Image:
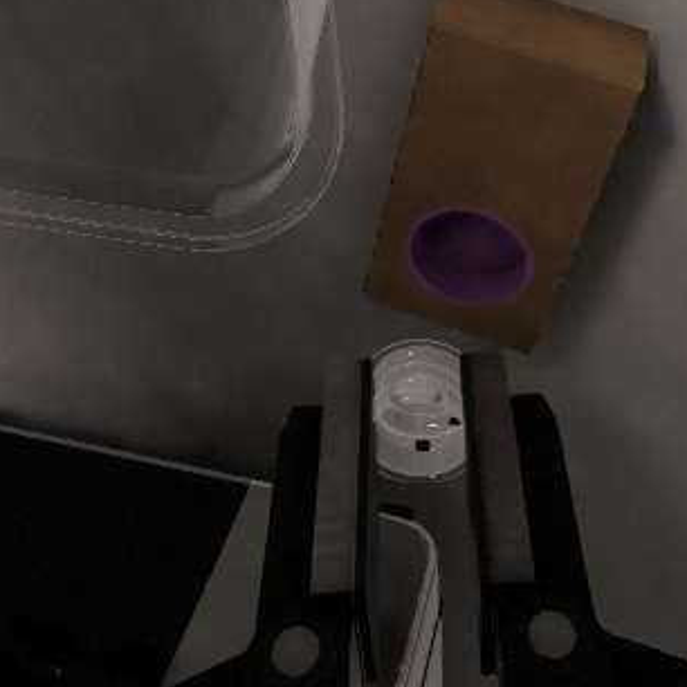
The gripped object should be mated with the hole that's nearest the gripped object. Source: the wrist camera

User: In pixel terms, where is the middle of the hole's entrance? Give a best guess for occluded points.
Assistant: (468, 258)
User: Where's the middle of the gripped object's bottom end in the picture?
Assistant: (422, 381)
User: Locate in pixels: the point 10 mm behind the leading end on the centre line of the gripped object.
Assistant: (418, 432)
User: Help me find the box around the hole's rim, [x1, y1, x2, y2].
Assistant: [411, 211, 526, 302]
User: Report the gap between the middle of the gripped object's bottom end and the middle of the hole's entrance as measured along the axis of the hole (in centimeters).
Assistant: 2.59
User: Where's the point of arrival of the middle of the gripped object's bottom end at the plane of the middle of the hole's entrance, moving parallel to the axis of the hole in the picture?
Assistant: (456, 269)
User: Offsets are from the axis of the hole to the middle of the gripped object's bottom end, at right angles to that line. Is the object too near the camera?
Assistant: No
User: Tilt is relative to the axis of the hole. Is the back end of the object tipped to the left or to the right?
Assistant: right
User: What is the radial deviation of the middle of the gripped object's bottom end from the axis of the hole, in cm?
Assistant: 0.38
